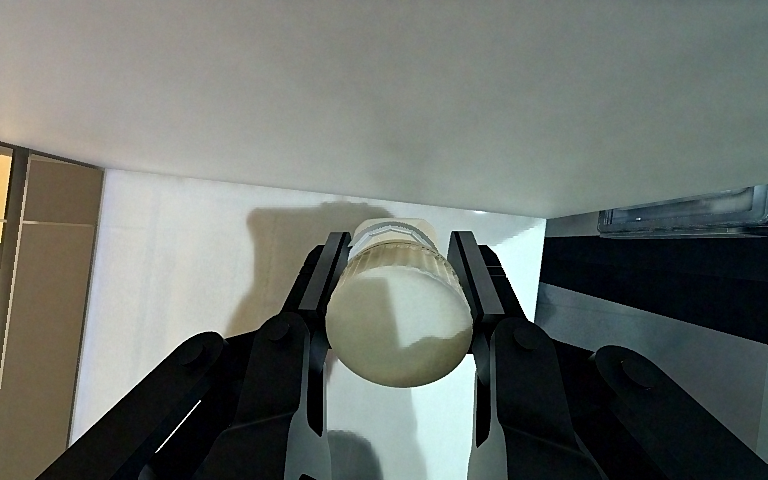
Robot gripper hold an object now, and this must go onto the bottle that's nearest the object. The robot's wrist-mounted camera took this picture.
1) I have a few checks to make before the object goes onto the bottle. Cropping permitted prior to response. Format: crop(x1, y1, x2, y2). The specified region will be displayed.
crop(270, 150, 520, 400)
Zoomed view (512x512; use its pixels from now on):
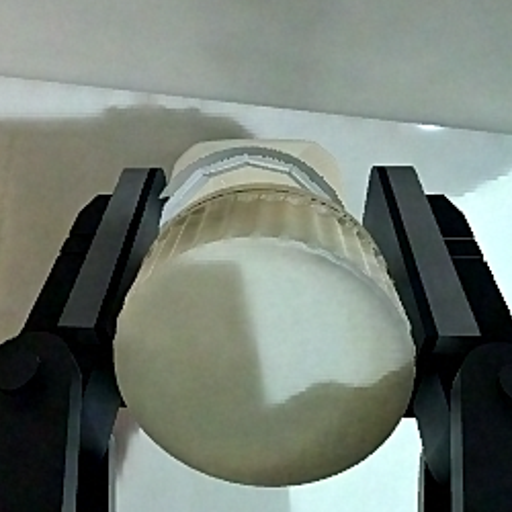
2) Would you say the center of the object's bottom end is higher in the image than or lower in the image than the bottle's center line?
Lower
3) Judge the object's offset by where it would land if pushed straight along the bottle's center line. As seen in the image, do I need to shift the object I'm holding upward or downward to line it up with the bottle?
upward
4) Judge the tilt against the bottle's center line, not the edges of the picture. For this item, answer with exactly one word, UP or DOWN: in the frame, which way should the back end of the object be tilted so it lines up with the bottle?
UP
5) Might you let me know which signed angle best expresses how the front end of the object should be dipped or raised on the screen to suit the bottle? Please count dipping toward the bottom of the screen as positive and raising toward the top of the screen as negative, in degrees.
+18°
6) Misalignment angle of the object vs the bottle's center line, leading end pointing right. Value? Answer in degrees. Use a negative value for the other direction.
+1
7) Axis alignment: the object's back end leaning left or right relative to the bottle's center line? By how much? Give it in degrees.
Left, 1°
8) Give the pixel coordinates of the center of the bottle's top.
(248, 250)
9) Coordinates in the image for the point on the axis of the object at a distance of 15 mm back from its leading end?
(261, 356)
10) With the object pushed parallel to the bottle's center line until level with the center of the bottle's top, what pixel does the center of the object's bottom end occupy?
(264, 289)
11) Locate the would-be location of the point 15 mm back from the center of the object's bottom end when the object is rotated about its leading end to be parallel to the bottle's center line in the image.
(264, 323)
